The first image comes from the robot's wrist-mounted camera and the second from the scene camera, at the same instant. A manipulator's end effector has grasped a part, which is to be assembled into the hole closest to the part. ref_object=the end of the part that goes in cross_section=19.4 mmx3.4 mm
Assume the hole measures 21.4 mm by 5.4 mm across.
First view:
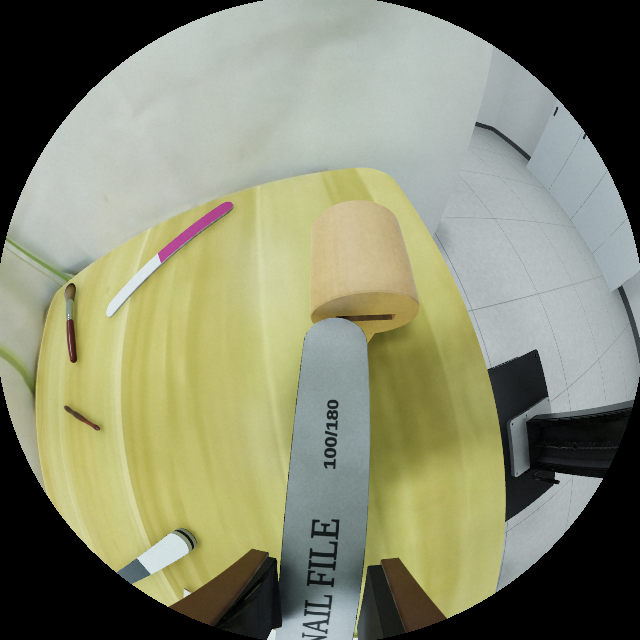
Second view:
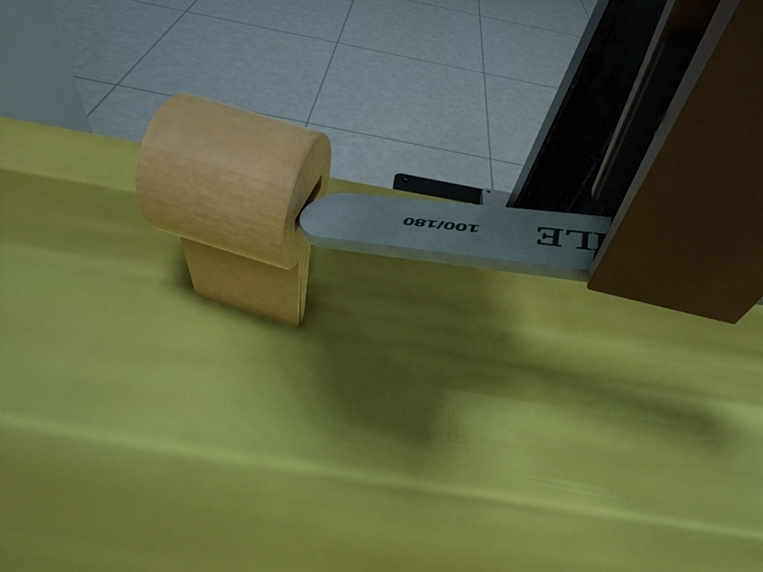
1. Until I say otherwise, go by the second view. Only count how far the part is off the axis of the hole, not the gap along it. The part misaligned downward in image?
Yes
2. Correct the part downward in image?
No
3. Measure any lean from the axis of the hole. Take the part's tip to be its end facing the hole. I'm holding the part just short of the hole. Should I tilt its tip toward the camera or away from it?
Toward the camera.
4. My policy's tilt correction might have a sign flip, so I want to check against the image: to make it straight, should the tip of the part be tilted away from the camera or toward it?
The tip should be tilted toward the camera.
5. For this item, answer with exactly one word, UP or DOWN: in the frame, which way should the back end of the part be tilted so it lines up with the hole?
DOWN
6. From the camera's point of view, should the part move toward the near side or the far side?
Toward the far side.
